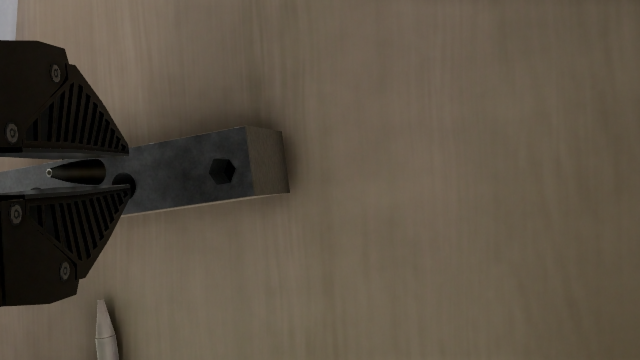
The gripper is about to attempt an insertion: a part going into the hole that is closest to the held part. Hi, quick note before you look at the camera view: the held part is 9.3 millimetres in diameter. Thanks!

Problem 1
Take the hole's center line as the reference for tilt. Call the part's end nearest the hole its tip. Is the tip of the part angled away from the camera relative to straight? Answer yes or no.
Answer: no
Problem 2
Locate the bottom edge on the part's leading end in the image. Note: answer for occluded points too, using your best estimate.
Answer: (96, 185)
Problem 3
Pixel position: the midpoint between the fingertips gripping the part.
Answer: (90, 172)
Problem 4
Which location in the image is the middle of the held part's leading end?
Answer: (96, 171)
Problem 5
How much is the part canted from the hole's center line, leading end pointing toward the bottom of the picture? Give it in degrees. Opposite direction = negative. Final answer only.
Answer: -1
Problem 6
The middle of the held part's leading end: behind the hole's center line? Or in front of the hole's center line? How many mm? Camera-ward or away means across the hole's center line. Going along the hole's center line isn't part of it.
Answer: In front, 0.3 mm
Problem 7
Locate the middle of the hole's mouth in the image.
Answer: (123, 186)
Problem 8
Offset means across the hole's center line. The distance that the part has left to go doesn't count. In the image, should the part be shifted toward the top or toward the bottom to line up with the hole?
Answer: Toward the bottom
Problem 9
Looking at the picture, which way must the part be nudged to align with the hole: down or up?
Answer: Down
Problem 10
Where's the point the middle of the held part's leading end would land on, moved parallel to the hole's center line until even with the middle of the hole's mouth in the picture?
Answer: (123, 171)
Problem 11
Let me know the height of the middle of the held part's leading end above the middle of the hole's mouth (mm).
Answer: 15.4 mm
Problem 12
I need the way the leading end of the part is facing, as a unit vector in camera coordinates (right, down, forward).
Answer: [0.40, -0.03, 0.92]
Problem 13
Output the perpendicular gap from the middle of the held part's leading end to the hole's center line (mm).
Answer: 5.6 mm
